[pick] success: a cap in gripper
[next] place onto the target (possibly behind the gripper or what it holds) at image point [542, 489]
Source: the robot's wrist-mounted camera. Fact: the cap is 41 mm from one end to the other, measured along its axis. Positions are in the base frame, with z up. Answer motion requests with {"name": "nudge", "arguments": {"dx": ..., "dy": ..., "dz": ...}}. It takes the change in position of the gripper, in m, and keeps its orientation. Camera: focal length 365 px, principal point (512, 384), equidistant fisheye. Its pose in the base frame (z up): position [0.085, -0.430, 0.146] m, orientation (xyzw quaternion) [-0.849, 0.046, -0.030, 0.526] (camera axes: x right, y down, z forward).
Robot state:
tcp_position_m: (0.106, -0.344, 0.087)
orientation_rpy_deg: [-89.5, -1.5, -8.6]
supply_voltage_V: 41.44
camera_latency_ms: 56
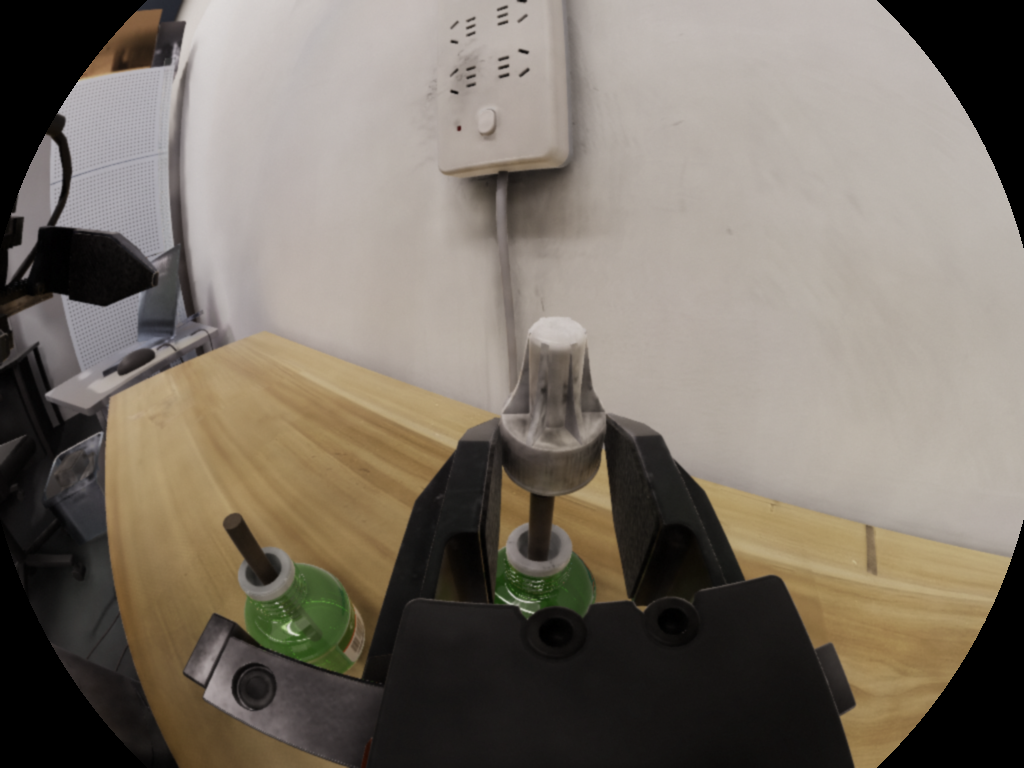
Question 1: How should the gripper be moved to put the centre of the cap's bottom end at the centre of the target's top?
{"name": "nudge", "arguments": {"dx": -0.003, "dy": -0.007, "dz": -0.006}}
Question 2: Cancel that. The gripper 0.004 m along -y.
{"name": "nudge", "arguments": {"dx": 0.000, "dy": -0.004, "dz": 0.000}}
